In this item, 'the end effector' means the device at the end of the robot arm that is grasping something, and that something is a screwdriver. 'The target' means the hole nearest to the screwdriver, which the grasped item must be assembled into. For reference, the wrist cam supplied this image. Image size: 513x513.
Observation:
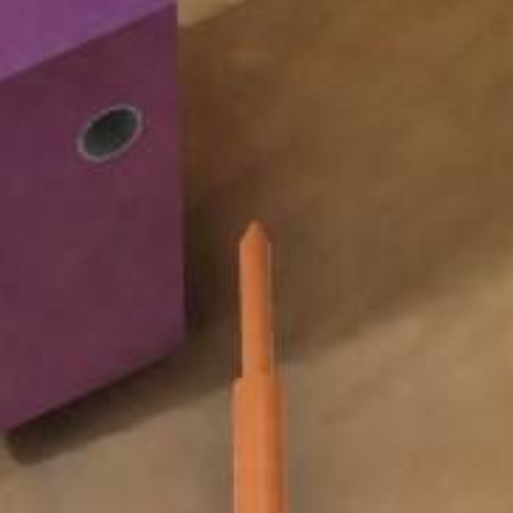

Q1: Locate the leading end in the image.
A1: (254, 224)
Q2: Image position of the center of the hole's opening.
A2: (110, 133)
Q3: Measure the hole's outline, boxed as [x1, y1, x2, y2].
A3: [81, 108, 138, 157]
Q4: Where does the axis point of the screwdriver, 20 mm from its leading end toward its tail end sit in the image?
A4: (259, 440)
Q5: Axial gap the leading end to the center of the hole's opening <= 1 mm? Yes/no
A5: No
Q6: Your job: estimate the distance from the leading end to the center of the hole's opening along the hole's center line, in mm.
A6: 13 mm
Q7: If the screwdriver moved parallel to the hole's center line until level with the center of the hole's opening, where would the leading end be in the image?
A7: (191, 106)
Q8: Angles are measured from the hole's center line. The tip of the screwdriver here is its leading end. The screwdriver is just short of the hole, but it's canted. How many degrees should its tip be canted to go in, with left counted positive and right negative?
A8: +24.6°
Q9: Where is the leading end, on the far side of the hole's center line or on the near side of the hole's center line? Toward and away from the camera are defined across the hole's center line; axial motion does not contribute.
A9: Far side
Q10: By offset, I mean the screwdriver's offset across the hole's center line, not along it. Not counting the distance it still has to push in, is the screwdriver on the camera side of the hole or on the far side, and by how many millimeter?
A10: On the far side, 3 mm.
